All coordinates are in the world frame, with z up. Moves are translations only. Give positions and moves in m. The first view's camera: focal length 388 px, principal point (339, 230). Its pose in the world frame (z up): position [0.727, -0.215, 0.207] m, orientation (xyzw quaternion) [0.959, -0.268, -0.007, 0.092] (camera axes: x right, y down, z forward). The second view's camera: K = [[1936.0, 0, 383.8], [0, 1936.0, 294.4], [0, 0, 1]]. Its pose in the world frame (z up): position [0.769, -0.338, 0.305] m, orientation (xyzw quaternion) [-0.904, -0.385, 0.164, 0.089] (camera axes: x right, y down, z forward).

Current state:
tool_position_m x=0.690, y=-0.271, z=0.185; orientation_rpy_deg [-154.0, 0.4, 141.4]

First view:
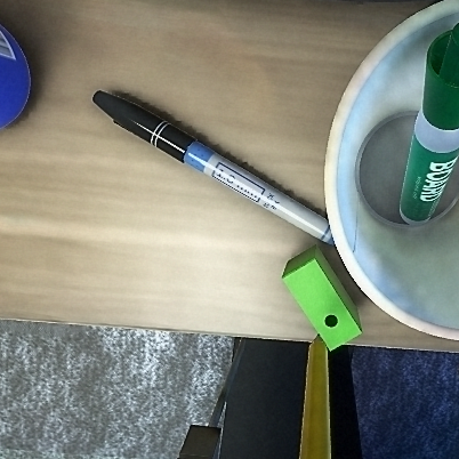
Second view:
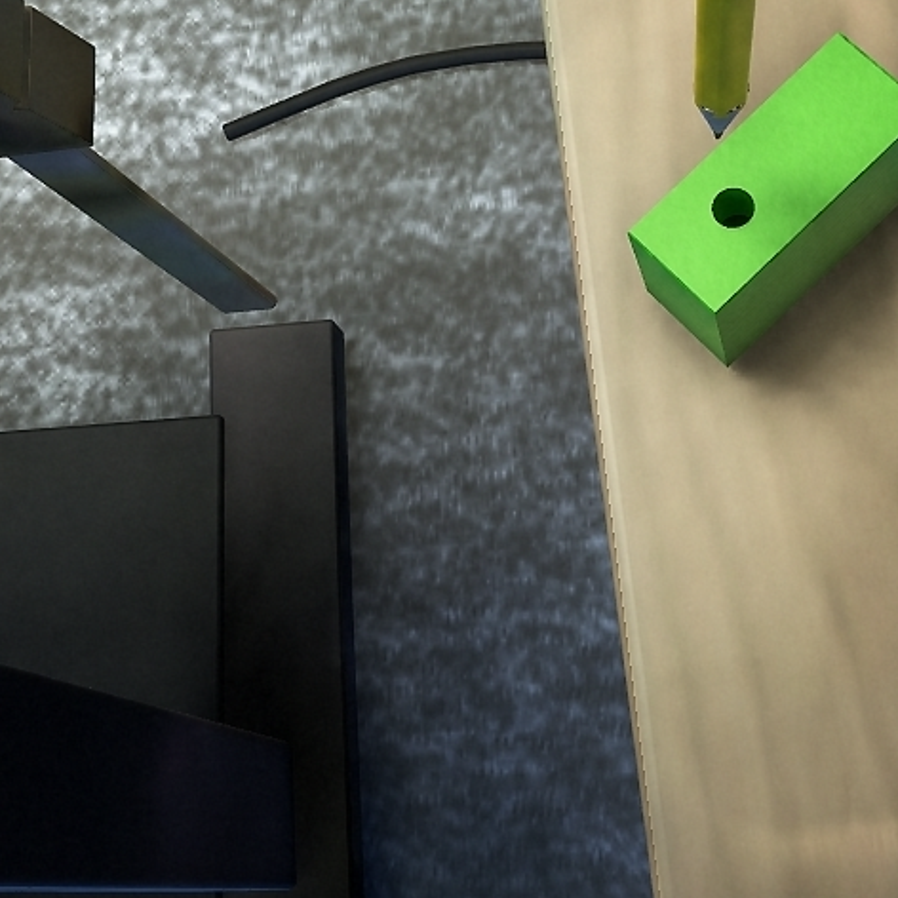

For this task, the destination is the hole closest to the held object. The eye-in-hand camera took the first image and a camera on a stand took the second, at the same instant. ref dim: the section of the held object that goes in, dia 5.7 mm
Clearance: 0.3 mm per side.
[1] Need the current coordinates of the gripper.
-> x=0.690, y=-0.271, z=0.185
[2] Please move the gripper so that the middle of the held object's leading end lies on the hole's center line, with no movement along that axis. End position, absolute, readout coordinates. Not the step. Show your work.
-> Now at x=0.690, y=-0.271, z=0.185
Move by x=0.005, y=-0.003, z=0.000
x: 0.690 + 0.005 = 0.695
y: -0.271 - 0.003 = -0.274
z: 0.185 + 0.000 = 0.185
=> x=0.695, y=-0.274, z=0.185
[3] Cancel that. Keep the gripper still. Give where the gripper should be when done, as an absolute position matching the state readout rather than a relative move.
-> x=0.690, y=-0.271, z=0.185
